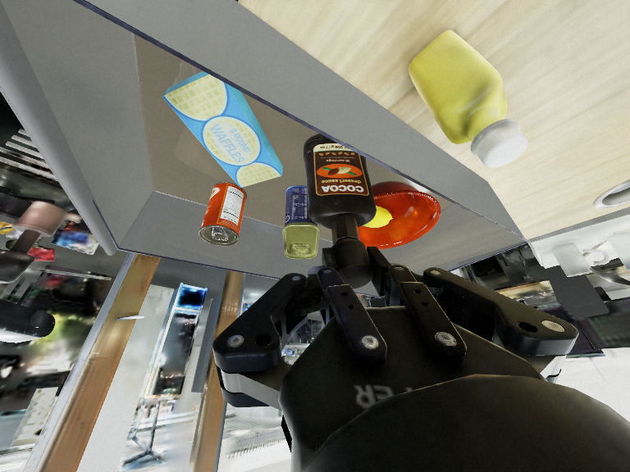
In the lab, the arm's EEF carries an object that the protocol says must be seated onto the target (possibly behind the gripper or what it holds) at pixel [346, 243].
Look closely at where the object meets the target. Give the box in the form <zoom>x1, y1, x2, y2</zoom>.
<zoom>290, 190, 420, 320</zoom>
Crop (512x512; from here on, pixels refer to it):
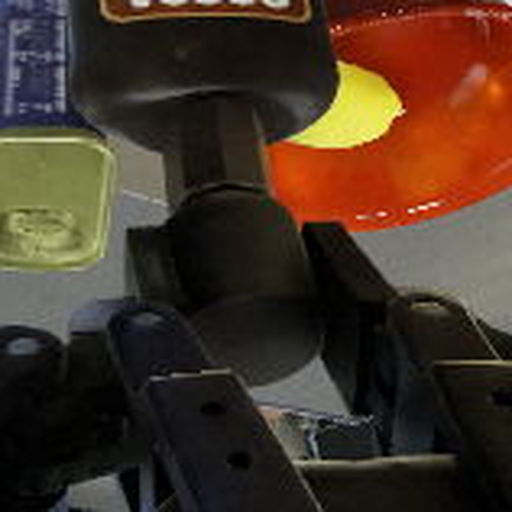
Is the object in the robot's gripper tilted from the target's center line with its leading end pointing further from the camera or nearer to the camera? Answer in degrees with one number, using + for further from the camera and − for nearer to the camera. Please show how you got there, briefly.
If it were straight, the object would be seen about 62° from end-on
It's seen about 48° from end-on
Its back end leans 62 - 48 = 14° nearer to the camera, so its leading end points further from the camera
So: 14
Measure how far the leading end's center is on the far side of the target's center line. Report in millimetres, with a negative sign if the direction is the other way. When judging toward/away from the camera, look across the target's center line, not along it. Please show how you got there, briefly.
Leading end at [225, 243], target at [222, 209]
Gap along the axis ≈ 17.9 mm
Pushed straight on, it lands at [216, 171]
Its miss has a component of 38.3 px nearer to the camera
Scale that way ≈ 2.3 px/mm
Offset = 38.3 / 2.3 = 16.7 mm
So: -16.7
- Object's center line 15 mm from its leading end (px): [237, 299]
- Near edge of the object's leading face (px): [217, 191]
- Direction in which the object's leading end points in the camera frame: [-0.04, -0.68, 0.73]
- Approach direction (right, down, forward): [-0.03, -0.84, 0.54]
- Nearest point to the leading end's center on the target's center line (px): [231, 277]
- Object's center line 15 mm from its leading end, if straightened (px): [234, 310]
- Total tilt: 14°
